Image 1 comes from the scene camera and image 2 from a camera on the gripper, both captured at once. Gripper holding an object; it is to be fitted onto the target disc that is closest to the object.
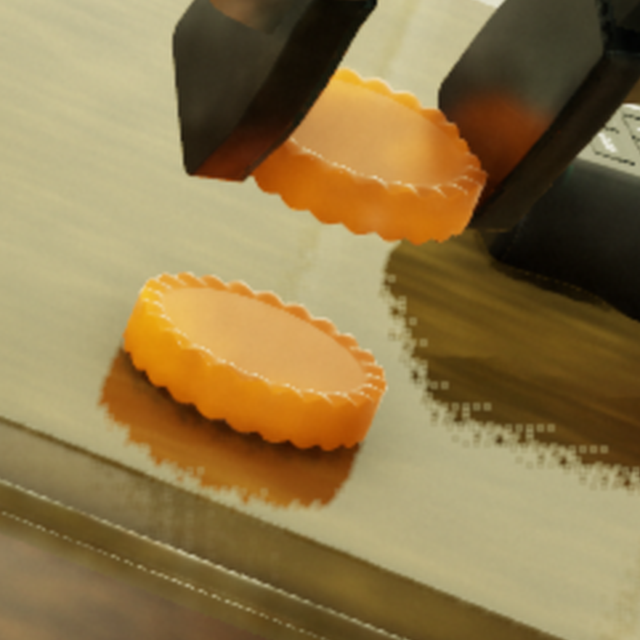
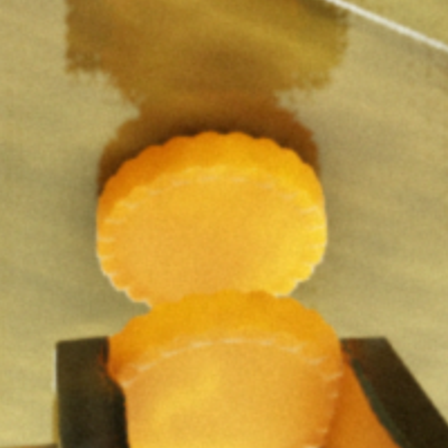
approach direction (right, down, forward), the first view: [-0.38, 0.87, 0.31]
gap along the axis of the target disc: 22.7 mm
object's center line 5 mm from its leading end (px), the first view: (357,138)
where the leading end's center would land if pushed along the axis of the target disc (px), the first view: (272,342)
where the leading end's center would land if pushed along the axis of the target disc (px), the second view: (209,239)

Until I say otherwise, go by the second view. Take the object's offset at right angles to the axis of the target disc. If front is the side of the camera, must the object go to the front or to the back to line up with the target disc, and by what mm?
To the back, 1.8 mm.

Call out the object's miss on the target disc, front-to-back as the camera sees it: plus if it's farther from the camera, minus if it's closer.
-1.8 mm
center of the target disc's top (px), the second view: (210,248)
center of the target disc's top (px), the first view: (265,334)

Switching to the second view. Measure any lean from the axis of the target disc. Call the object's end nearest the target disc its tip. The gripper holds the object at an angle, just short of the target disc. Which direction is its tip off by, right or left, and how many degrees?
Left, 4 degrees

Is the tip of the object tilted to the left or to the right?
The tip is tilted to the left.
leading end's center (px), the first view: (342,174)
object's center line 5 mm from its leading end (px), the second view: (220,401)
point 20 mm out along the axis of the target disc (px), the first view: (327,188)

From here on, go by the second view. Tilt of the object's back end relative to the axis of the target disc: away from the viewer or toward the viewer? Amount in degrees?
toward, 4°

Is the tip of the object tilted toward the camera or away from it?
away
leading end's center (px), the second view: (215,371)
